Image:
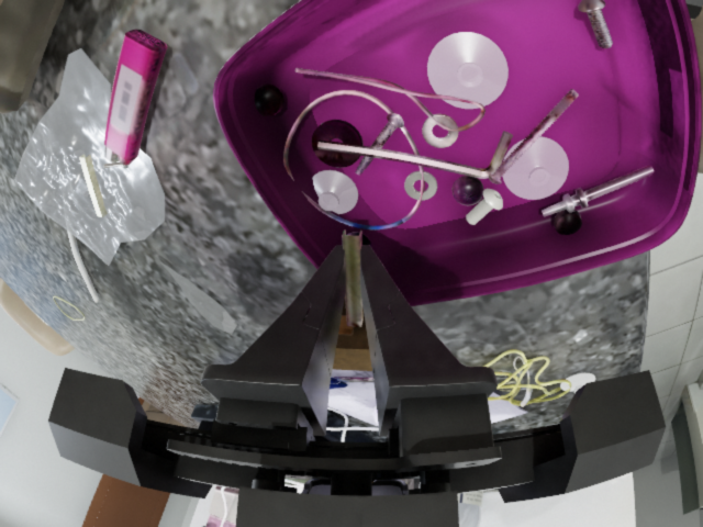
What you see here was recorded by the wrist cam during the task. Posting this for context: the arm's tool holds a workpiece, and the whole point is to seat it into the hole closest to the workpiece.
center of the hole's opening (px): (339, 324)
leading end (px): (354, 323)
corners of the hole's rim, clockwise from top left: (328, 315), (353, 316), (351, 334), (325, 333)
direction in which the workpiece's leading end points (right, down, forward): [0.03, 0.83, 0.56]
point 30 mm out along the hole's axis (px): (334, 281)
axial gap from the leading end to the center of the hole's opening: 1.2 mm
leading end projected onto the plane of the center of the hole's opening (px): (355, 324)
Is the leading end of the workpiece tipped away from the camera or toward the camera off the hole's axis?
toward
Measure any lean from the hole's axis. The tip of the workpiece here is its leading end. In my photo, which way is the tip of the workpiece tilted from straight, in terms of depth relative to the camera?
Toward the camera
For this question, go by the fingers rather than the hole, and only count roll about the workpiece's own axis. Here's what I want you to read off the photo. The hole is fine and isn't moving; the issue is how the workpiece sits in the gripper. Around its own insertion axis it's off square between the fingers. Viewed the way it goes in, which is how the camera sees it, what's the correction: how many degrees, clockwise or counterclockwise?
10 degrees counterclockwise
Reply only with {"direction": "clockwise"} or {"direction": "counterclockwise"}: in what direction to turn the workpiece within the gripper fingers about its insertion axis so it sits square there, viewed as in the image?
{"direction": "counterclockwise"}
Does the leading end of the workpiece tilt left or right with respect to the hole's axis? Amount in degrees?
left, 2°
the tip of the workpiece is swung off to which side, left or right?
left
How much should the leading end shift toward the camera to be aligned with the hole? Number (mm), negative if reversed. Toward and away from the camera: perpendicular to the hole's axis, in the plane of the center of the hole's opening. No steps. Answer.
-0.7
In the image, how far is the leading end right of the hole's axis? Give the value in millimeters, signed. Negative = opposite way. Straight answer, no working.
7.3
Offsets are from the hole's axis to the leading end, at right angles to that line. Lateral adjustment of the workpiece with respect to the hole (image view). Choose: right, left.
Left
